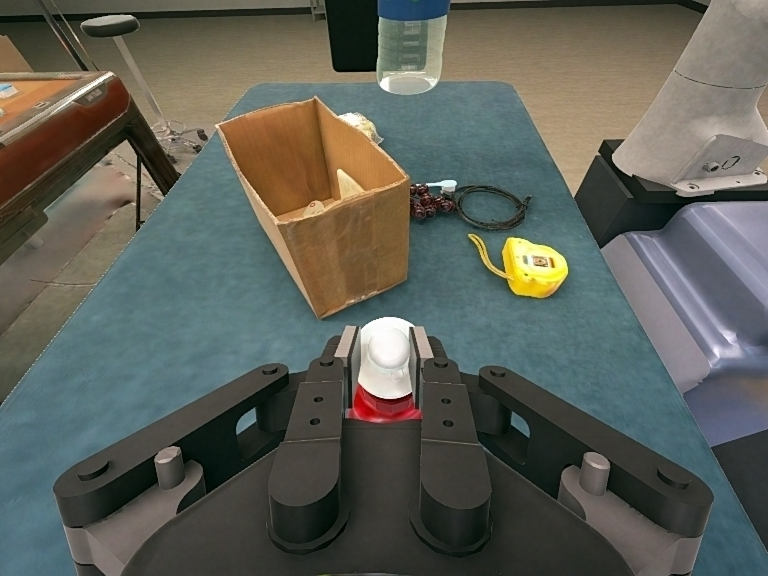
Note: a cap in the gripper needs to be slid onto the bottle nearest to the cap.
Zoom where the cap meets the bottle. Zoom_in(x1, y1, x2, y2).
zoom_in(310, 270, 480, 440)
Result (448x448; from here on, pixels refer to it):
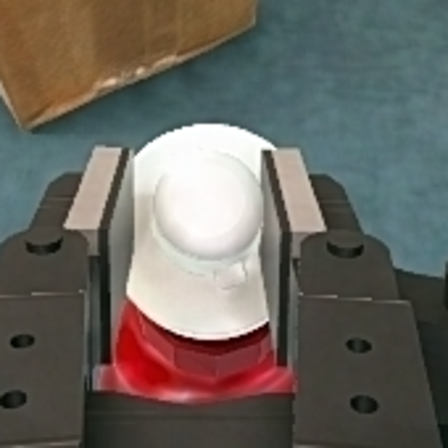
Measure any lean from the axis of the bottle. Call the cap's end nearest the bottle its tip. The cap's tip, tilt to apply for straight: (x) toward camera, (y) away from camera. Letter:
x
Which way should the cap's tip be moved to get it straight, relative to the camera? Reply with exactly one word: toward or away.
toward
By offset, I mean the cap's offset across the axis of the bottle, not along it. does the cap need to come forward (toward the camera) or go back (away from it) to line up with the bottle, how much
forward, 4.0 mm
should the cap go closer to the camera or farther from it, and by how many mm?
closer to the camera, 4.0 mm
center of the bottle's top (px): (212, 274)
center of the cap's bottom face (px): (210, 236)
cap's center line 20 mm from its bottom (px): (209, 218)
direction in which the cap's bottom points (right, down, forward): [0.03, 0.39, 0.92]
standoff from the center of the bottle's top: 10.0 mm
